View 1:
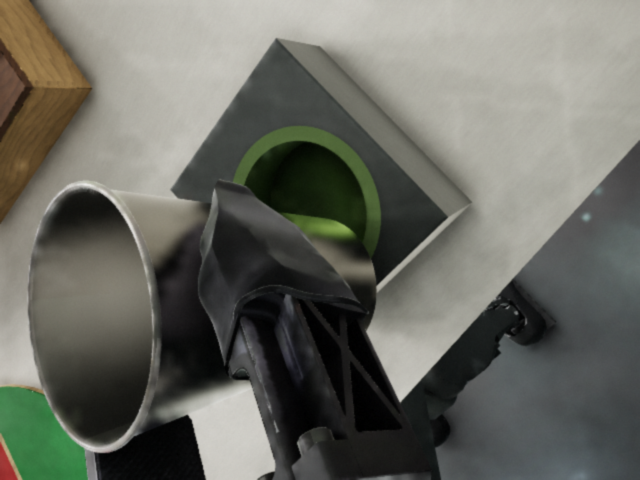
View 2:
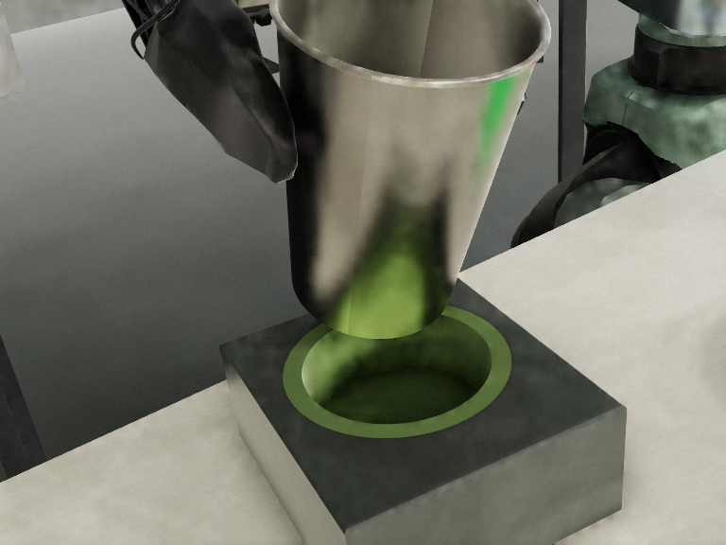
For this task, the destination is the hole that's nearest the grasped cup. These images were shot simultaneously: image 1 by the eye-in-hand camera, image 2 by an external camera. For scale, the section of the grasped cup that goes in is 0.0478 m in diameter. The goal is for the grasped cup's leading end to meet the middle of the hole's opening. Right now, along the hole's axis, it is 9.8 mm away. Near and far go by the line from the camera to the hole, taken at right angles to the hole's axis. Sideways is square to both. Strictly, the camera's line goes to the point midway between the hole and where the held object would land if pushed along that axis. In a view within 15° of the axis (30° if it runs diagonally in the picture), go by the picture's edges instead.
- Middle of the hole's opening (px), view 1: x=300, y=212
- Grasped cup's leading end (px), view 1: x=324, y=285
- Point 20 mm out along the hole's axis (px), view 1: x=270, y=222
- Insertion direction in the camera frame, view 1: [0.45, -0.20, 0.87]
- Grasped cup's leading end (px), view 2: x=371, y=282
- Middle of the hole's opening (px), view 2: x=396, y=362
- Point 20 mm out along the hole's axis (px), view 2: x=389, y=296
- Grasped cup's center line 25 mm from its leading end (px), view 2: x=381, y=212
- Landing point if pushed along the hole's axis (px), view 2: x=374, y=311
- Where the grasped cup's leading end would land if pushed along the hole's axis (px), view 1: x=337, y=278
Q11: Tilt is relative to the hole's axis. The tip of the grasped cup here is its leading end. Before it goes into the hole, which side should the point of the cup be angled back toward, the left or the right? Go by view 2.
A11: It should be angled back toward the right.
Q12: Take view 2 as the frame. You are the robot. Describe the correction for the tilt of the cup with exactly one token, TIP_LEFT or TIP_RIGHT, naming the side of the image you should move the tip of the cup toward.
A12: TIP_RIGHT
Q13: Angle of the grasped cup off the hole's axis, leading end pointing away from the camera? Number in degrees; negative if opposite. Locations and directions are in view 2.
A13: 14
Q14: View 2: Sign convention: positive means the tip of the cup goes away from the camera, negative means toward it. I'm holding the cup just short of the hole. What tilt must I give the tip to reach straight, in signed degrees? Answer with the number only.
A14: -14
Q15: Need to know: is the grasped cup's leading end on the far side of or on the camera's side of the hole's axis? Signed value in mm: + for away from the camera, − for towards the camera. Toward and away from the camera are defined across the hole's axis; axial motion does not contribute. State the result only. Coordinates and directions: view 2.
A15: 25.5
